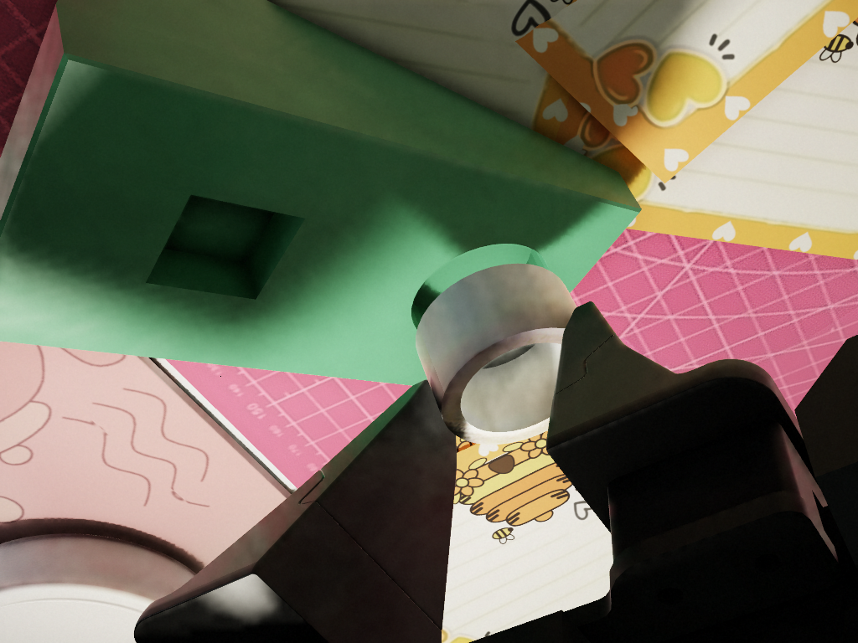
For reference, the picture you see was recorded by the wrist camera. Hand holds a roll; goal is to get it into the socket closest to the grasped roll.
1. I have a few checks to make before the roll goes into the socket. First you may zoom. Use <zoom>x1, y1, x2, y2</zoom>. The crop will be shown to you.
<zoom>290, 0, 770, 480</zoom>
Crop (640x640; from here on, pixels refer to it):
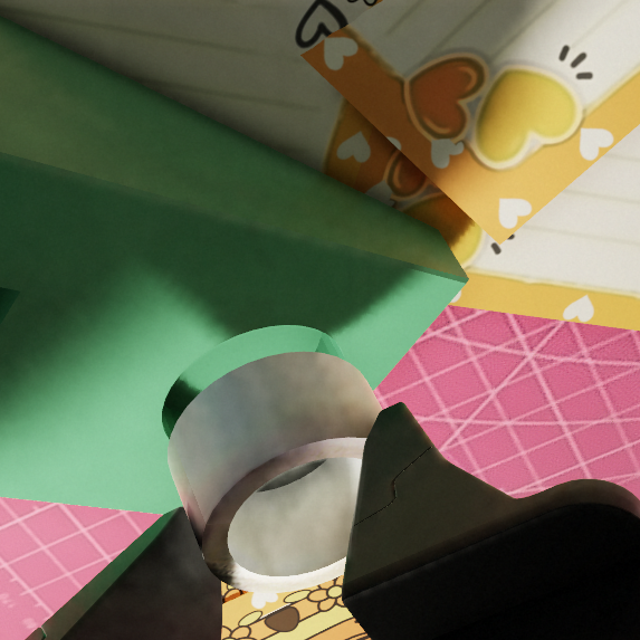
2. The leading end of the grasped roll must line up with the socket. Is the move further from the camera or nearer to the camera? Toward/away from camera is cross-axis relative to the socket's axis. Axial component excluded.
further
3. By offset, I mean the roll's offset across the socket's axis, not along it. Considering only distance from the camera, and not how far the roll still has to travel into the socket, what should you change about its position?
Move it farther from the camera
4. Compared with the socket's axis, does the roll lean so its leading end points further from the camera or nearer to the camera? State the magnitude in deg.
further, 5°
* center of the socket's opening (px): (254, 394)
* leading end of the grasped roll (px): (271, 433)
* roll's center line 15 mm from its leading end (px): (303, 501)
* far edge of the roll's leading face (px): (298, 492)
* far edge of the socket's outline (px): (277, 444)
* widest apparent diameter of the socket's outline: 194 px
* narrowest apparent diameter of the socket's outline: 115 px
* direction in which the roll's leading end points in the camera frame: [-0.28, -0.69, 0.66]
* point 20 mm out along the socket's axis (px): (293, 479)
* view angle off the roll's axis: 50°
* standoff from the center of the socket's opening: 22.6 mm
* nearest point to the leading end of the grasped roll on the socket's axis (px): (298, 491)
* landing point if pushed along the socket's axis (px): (225, 333)
